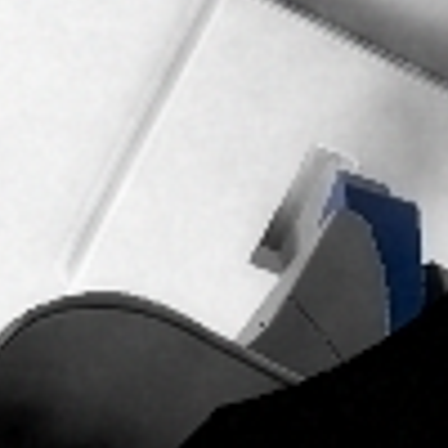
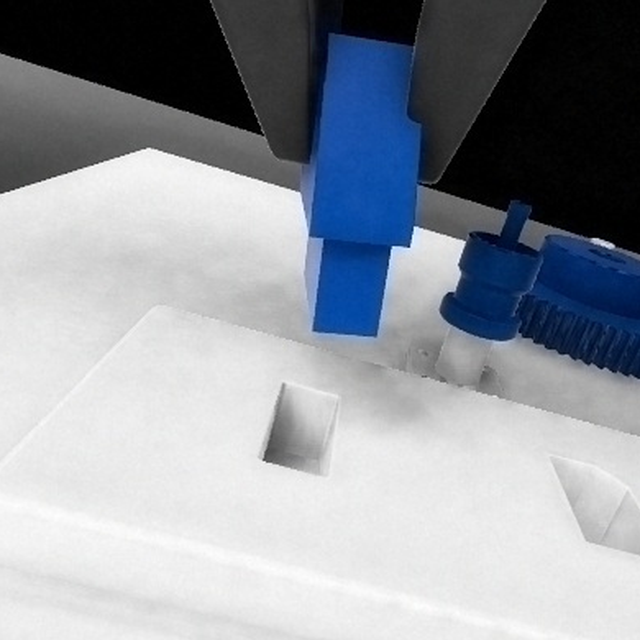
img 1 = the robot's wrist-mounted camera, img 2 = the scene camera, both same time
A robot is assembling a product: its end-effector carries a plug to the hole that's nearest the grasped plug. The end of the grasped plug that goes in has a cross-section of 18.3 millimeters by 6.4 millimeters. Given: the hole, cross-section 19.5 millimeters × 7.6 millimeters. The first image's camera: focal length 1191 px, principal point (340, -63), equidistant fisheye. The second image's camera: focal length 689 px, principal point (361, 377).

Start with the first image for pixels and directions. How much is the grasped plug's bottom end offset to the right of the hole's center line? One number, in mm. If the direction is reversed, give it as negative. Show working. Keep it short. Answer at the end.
Leading end at (338, 241), hole at (304, 214)
Gap along the axis ≈ 14.5 mm
Pushed straight in, it lands at (310, 200)
Its miss has a component of 6.6 px to the right
Scale that way ≈ 7.05 px/mm
Offset = 6.6 / 7.05 = 0.9 mm
Answer: 0.9
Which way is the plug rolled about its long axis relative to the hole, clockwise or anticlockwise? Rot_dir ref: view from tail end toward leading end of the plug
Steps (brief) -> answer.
Across its leading end, its midline runs from (314, 234) to (361, 248)
Matched to the hole, that would run from (316, 231) to (360, 251)
So it's rolled about 9° anticlockwise
Answer: anticlockwise
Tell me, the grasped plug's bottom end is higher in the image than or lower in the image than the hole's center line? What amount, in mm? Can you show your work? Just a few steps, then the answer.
Leading end at (338, 241), hole at (304, 214)
Gap along the axis ≈ 14.5 mm
Pushed straight in, it lands at (310, 200)
Its miss has a component of 12.8 px toward the top of the picture
Scale that way ≈ 6.63 px/mm
Offset = 12.8 / 6.63 = 1.9 mm
Answer: higher, 1.9 mm
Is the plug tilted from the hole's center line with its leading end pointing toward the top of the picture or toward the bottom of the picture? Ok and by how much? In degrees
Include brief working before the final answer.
Leading end at (338, 241)
10 mm back along its center line: (349, 271)
If it were straight, that would be at (360, 273)
The difference has a component of 3.2 px toward the top of the picture
At about 7.45 px/mm, that's 3.2 / 7.45 = 0.4 mm
Its tail end leans asin(0.4 / 10) = 2° that way, so its leading end points toward the bottom of the picture
Answer: down, 2°
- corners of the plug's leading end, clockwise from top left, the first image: (339, 169), (386, 184), (337, 309), (290, 297)
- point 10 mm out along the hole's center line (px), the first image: (322, 242)
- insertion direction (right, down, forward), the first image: [-0.27, -0.16, 0.95]
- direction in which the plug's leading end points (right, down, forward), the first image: [-0.14, -0.12, 0.98]
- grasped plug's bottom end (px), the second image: (336, 302)
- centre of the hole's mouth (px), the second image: (304, 423)
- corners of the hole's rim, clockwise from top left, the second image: (283, 380), (340, 396), (329, 477), (257, 458)
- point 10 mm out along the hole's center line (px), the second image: (326, 346)
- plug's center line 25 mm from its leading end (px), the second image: (370, 53)
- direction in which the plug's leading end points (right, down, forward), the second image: [-0.14, 0.89, 0.43]
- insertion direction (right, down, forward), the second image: [-0.27, 0.88, 0.39]
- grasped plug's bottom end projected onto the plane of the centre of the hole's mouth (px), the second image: (304, 414)
